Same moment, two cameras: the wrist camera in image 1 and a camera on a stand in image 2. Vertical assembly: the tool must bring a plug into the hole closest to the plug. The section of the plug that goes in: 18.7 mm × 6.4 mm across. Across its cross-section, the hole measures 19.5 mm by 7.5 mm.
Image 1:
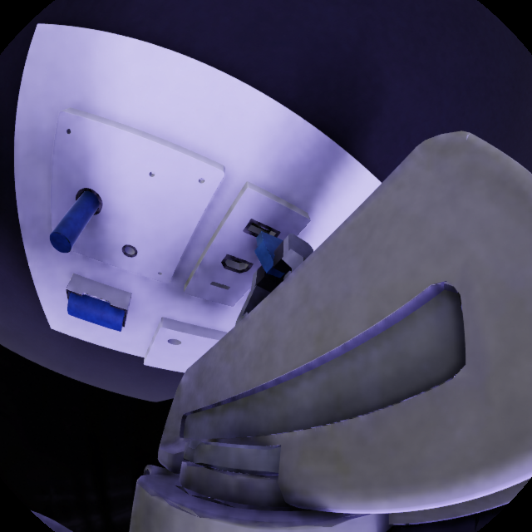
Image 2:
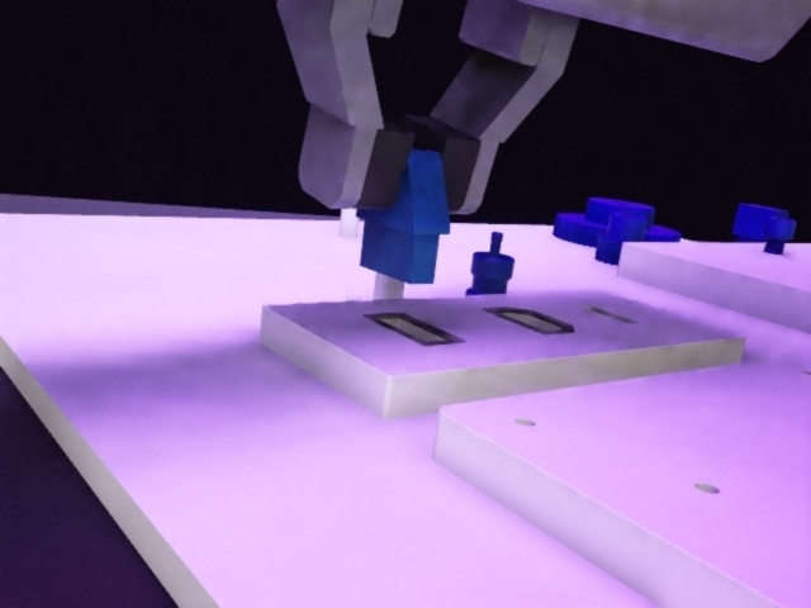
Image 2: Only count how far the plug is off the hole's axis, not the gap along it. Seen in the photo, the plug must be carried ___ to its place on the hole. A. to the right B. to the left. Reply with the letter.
A
